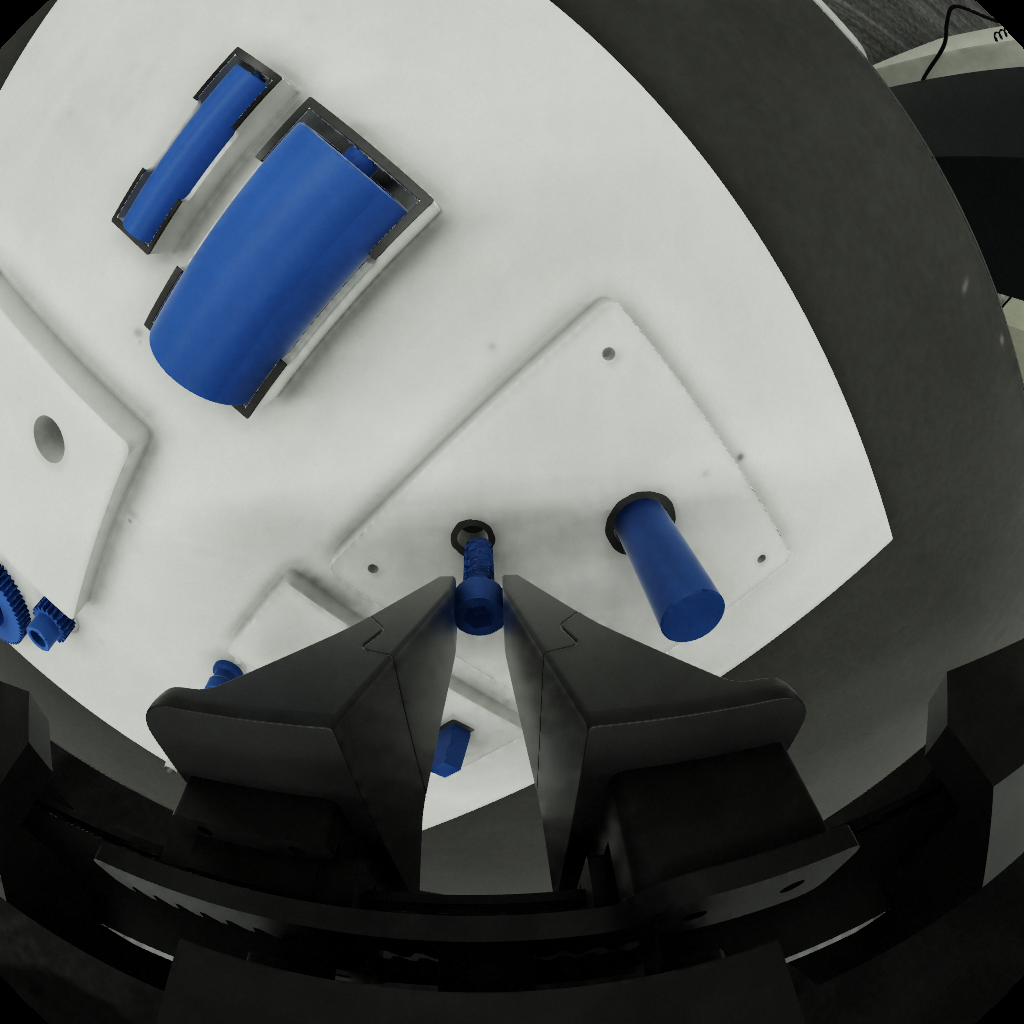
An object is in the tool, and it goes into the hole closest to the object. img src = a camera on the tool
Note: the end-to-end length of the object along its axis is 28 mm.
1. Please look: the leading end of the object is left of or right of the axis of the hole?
Right
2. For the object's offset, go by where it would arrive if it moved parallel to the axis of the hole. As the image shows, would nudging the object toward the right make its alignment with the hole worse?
Yes
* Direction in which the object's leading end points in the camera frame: [-0.06, -0.52, 0.85]
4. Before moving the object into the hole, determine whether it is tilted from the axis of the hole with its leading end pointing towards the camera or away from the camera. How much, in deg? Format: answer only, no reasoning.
Towards, 1.3°
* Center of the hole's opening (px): (472, 538)
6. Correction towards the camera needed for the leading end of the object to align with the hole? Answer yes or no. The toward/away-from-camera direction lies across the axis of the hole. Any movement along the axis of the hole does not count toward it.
Yes
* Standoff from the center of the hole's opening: 2.0 mm
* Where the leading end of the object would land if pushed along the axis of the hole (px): (478, 544)
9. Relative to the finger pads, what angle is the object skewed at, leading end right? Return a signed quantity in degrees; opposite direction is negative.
-1.0
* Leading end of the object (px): (478, 548)
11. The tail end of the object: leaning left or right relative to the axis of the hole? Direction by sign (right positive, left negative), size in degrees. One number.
-0.3
